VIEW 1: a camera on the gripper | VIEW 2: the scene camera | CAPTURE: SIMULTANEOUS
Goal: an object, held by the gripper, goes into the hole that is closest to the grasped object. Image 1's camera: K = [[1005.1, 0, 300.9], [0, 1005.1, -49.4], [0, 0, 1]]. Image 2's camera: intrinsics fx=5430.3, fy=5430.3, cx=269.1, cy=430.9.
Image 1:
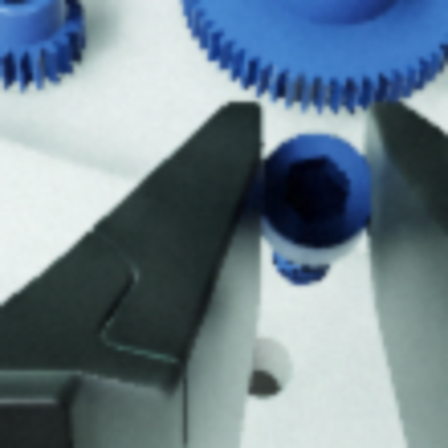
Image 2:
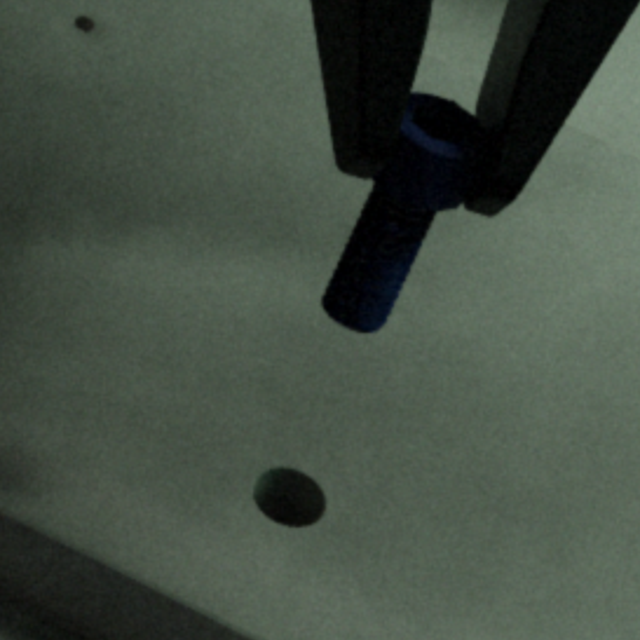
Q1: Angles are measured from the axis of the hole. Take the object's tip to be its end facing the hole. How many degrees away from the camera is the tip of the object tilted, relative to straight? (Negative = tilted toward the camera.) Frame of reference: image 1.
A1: 13°

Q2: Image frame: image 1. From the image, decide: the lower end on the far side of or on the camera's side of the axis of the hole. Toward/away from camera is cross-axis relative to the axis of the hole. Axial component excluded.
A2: Far side
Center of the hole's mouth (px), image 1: [262, 366]
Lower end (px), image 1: [302, 253]
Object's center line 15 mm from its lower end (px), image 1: [309, 221]
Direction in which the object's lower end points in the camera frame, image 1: [-0.05, 0.50, 0.86]
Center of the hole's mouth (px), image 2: [289, 496]
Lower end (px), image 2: [352, 313]
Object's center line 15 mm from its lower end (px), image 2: [398, 212]
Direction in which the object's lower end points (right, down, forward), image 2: [-0.34, 0.76, 0.56]
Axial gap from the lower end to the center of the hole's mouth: 34.9 mm
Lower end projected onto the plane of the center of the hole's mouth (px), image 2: [270, 501]
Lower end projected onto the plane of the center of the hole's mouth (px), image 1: [277, 356]

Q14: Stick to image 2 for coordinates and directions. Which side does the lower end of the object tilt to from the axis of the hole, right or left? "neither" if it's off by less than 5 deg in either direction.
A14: neither
